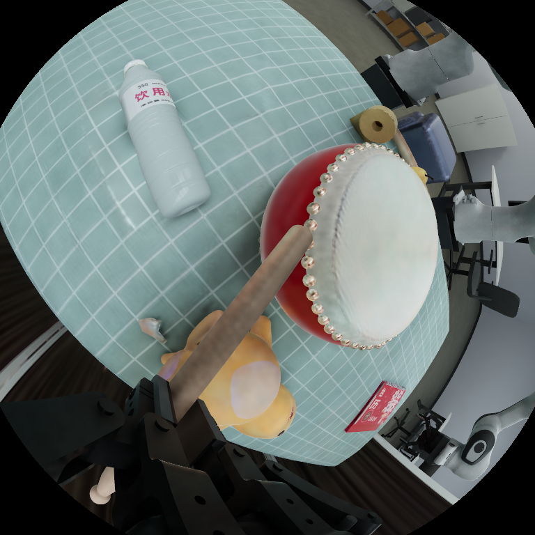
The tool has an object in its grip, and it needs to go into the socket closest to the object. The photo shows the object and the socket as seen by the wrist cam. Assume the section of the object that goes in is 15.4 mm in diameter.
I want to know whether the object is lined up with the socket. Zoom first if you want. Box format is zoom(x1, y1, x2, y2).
zoom(220, 40, 460, 280)
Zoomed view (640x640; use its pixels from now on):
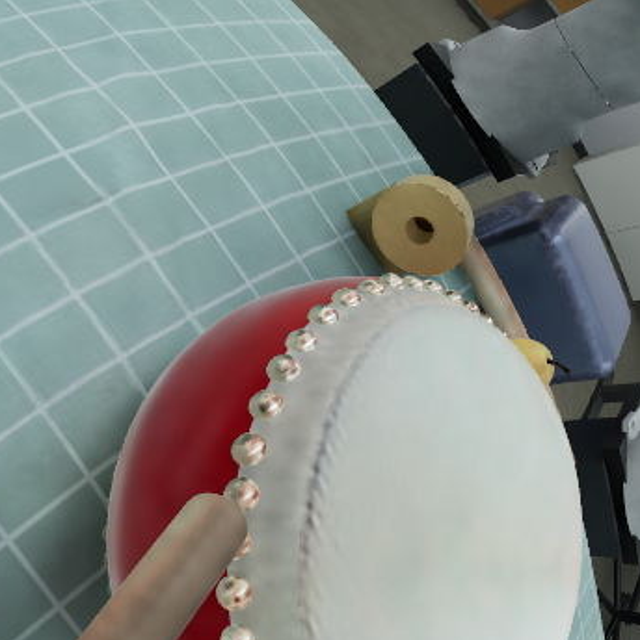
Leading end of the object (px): (224, 511)

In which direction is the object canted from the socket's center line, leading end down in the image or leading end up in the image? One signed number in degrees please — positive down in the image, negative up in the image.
-3

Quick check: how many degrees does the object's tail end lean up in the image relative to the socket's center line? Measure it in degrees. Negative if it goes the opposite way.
-3
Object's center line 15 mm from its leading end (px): (189, 557)

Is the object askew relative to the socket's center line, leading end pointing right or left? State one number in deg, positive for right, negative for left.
+1
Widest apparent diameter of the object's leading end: 58 px
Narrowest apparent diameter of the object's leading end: 33 px
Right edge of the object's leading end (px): (249, 524)
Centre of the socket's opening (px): (419, 230)
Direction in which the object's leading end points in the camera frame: [0.57, -0.74, 0.36]
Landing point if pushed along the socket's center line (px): (425, 227)

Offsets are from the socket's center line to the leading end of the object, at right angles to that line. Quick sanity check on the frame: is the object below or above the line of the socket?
Above

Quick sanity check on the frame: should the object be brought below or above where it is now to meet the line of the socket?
Below
